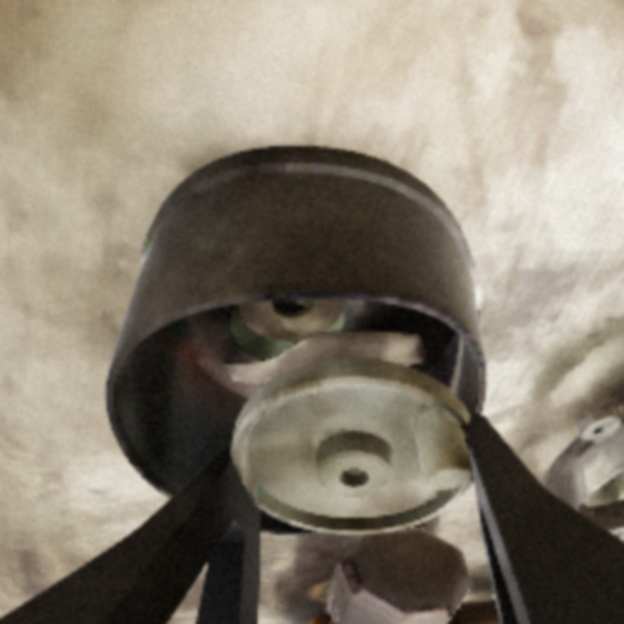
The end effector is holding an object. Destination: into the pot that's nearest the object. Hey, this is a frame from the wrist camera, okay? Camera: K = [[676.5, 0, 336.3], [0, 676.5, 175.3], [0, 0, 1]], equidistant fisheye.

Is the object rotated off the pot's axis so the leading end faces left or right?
right
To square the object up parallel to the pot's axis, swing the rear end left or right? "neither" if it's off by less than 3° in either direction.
right
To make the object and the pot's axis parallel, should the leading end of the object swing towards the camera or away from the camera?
towards
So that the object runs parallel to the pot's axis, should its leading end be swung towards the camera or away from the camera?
towards
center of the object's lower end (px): (353, 445)
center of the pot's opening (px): (297, 436)
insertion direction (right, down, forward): [-0.14, -0.49, 0.86]
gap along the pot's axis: 4 mm
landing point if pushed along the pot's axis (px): (350, 429)
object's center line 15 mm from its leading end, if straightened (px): (367, 512)
